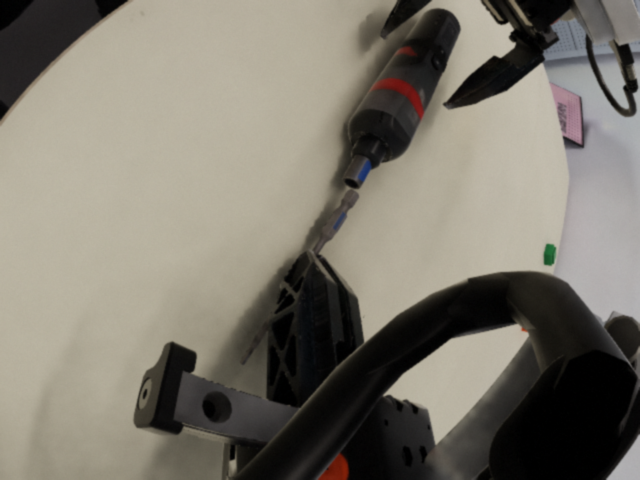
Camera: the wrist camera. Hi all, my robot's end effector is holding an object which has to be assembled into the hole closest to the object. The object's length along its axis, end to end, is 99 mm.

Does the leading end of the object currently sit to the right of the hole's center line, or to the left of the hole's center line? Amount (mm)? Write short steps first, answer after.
Leading end at (354, 192), hole at (351, 183)
Gap along the axis ≈ 3.7 mm
Pushed straight in, it lands at (357, 186)
Its miss has a component of 7.2 px to the right
Scale that way ≈ 2.02 px/mm
Offset = 7.2 / 2.02 = 3.6 mm
Final answer: Right, 3.6 mm
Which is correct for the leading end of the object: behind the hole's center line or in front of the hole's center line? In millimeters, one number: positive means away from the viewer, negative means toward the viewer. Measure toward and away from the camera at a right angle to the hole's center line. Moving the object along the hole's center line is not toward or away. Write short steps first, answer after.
Leading end at (354, 192), hole at (351, 183)
Gap along the axis ≈ 3.7 mm
Pushed straight in, it lands at (357, 186)
Its miss has a component of 0.5 px toward the viewer
Scale that way ≈ 0.88 px/mm
Offset = 0.5 / 0.88 = 0.6 mm
Final answer: -0.6
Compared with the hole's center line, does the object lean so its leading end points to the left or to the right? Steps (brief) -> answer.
Leading end at (354, 192)
50 mm back along its center line: (297, 279)
If it were straight, that would be at (304, 282)
The difference has a component of 7.7 px to the left
At about 2.2 px/mm, that's 7.7 / 2.2 = 3.5 mm
Its rear end leans asin(3.5 / 50) = 4° that way, so its leading end points to the right
Final answer: Right
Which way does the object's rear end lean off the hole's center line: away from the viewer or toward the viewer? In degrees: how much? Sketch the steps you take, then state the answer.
If it were straight, the object would be seen about 65° from end-on
It's seen about 71° from end-on
Its rear end leans 71 - 65 = 6° away from the viewer, so its leading end points toward the viewer
Final answer: Away, 6 deg
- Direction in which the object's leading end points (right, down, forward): [0.54, -0.83, 0.14]
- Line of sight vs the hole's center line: 64 deg
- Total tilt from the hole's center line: 7 deg
